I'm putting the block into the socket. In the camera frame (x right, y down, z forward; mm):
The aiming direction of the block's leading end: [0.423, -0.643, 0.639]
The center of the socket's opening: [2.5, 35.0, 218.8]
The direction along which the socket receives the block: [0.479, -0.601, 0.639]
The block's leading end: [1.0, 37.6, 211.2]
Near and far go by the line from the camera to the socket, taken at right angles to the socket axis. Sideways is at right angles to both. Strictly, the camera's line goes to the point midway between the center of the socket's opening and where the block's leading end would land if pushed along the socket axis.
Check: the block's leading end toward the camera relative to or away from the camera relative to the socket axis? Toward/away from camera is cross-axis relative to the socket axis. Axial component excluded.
Toward
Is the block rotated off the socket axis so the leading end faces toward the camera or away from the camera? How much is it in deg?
0 degrees
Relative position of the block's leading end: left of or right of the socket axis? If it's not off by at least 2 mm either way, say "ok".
ok
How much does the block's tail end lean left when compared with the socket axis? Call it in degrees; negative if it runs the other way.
-4
